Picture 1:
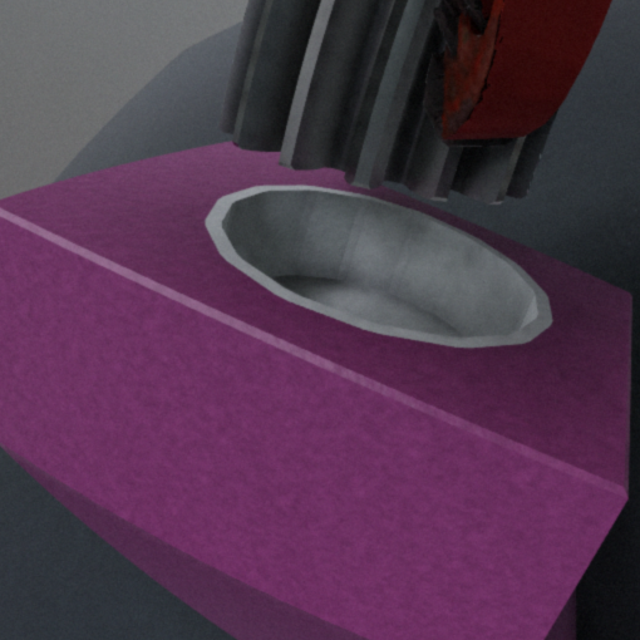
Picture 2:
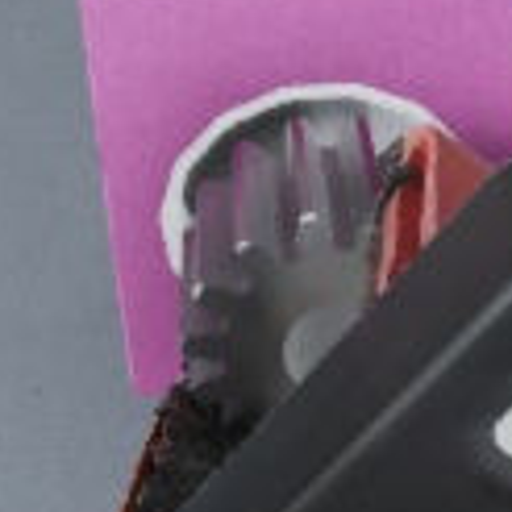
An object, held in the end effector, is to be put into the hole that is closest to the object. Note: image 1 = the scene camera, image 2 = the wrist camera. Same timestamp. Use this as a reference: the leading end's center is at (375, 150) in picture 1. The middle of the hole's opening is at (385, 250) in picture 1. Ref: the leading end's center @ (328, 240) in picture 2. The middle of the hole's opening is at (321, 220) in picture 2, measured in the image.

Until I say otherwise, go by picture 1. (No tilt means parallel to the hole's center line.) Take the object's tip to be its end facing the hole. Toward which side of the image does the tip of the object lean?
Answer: Right
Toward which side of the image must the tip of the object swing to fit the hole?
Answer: Left
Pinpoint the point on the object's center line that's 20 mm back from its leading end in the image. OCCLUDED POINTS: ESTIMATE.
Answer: (421, 5)
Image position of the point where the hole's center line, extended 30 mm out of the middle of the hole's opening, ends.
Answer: (467, 41)
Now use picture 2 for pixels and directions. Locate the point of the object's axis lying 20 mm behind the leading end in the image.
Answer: (340, 325)
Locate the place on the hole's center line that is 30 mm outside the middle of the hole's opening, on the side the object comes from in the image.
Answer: (342, 353)
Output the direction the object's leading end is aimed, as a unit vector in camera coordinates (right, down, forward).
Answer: [-0.07, -0.58, 0.81]
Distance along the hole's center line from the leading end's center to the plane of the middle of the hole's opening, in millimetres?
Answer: 13 mm
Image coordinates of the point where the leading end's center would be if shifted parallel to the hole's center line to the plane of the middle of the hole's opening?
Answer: (320, 190)
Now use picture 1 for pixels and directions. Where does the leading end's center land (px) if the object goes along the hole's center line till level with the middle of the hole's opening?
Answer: (347, 235)
